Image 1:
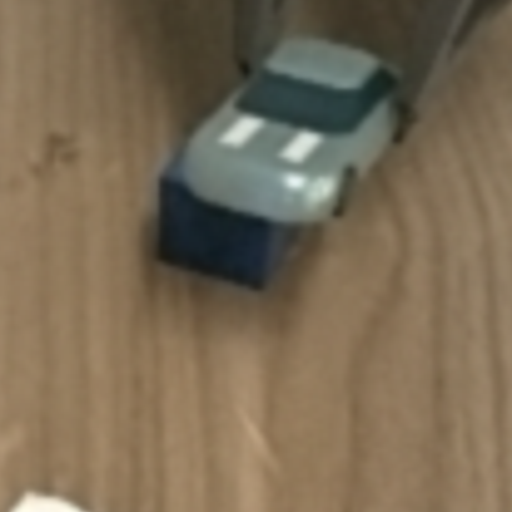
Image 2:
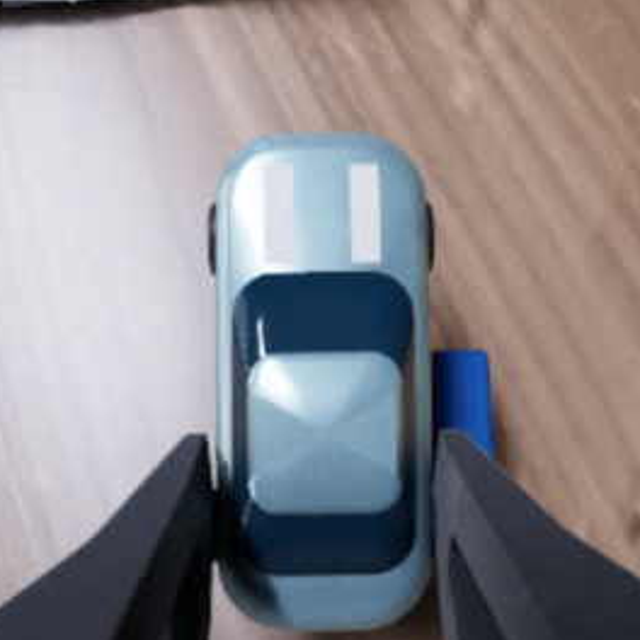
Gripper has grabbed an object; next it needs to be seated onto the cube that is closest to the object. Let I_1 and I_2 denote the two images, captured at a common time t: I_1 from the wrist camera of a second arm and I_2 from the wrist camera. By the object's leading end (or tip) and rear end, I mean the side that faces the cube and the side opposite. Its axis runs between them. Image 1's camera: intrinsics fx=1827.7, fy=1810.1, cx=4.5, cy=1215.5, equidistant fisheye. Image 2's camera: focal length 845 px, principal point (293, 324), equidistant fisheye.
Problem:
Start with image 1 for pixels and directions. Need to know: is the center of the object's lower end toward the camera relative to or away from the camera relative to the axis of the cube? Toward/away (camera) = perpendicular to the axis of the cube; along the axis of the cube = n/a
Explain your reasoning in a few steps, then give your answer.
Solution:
Leading end at (300, 156), cube at (235, 159)
Gap along the axis ≈ 9.6 mm
Pushed straight on, it lands at (296, 192)
Its miss has a component of 26.3 px toward the camera
Scale that way ≈ 2.68 px/mm
Offset = 26.3 / 2.68 = 9.8 mm
So: Toward

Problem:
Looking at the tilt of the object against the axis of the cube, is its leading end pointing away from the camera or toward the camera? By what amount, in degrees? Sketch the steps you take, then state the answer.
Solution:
Leading end at (300, 156)
20 mm back along its center line: (312, 72)
If it were straight, that would be at (308, 79)
The difference has a component of 9.1 px away from the camera
At about 2.59 px/mm, that's 9.1 / 2.59 = 3.5 mm
Its rear end leans asin(3.5 / 20) = 10° that way, so its leading end points toward the camera
So: 10° toward

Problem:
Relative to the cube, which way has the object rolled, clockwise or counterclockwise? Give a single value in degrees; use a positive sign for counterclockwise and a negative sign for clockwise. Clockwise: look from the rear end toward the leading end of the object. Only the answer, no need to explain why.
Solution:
-1
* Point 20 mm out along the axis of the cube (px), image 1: (240, 85)
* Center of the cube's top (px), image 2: (417, 425)
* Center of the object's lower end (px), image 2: (321, 381)
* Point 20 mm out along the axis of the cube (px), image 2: (434, 404)
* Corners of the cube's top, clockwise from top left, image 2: (335, 349), (490, 345), (499, 501), (339, 507)
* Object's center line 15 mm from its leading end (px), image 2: (324, 379)
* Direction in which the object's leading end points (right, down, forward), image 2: [0.01, 0.09, 1.00]
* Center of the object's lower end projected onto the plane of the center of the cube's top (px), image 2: (321, 393)

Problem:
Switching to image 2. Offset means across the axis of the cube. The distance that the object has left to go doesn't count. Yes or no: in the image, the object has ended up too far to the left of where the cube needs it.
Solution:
Yes

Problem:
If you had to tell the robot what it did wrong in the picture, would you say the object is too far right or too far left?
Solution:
I'd say it's too far left.

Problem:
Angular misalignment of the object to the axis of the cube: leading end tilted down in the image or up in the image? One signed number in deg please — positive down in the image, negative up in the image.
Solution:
-10

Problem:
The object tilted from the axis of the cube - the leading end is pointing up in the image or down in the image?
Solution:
Up
